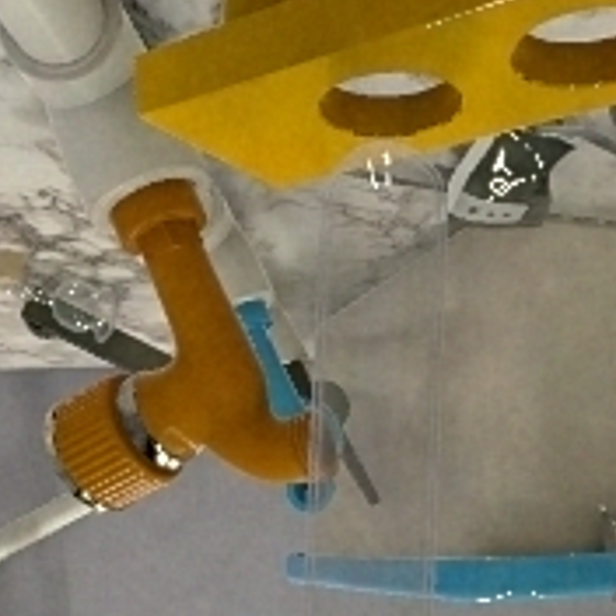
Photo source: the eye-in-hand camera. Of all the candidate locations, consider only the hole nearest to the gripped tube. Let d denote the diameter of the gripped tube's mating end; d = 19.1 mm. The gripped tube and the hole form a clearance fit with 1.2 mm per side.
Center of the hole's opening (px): (390,107)
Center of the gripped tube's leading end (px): (387,148)
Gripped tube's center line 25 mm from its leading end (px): (380,305)
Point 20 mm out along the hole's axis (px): (394,236)
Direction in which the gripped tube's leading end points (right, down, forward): [0.04, -1.00, 0.09]
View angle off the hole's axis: 66°
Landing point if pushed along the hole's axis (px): (386,109)
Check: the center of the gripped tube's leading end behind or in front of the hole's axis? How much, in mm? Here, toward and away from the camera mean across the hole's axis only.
0.6 mm behind
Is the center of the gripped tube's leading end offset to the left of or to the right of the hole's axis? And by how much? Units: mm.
0.7 mm left
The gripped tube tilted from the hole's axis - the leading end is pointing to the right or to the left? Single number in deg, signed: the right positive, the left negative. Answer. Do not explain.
4
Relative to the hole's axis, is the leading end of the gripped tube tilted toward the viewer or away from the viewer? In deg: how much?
5° away
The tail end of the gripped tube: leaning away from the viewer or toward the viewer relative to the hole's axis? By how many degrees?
5° toward
